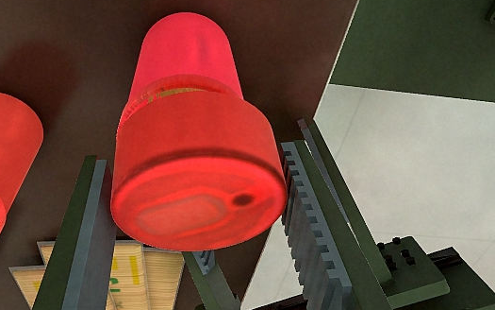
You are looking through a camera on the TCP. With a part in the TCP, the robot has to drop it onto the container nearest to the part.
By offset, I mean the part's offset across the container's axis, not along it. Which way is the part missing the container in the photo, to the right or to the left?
It's missing it to the right.
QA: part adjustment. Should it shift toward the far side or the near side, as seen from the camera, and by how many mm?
Far side, 2.2 mm
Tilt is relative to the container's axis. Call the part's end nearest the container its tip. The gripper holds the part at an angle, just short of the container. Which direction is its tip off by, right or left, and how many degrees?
Left, 2 degrees
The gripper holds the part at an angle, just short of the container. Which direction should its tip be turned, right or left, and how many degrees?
Right, 2 degrees
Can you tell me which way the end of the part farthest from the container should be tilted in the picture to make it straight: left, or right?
Left
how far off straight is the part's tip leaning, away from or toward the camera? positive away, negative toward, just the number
-12°
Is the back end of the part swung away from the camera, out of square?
Yes
